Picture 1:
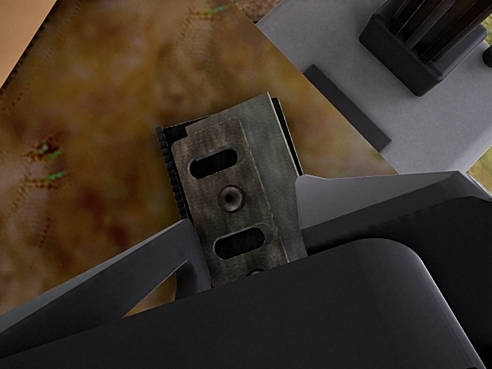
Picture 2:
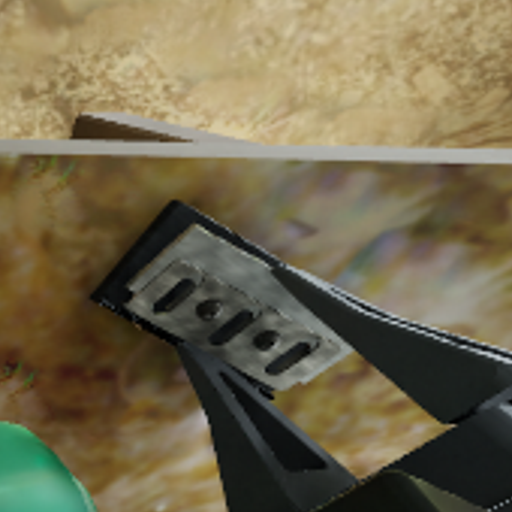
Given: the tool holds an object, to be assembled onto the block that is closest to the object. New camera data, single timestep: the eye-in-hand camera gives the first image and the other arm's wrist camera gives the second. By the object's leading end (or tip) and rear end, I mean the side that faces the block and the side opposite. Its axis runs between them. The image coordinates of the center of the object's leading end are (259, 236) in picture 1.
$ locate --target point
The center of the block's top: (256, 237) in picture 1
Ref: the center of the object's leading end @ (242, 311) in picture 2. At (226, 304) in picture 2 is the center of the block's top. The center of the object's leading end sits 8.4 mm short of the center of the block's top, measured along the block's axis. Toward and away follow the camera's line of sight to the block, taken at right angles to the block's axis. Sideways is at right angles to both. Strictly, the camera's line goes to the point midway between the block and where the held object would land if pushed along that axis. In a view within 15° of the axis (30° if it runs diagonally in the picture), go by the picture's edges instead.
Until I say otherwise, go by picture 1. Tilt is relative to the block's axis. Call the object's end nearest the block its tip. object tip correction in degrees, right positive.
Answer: -17
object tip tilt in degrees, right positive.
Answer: 17
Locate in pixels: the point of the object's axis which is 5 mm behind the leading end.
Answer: (256, 236)
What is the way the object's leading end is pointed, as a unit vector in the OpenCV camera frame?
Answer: [0.25, 0.12, 0.96]
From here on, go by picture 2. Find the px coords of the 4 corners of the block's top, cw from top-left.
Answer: (179, 201), (361, 304), (268, 397), (93, 305)
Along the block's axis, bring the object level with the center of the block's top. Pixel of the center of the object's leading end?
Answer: (227, 303)
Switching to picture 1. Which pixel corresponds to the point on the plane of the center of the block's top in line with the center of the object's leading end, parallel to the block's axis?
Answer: (258, 237)
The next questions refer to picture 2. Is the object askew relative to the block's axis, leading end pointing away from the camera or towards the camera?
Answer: away
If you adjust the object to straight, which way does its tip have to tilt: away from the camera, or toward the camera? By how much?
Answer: Toward the camera, 4 degrees
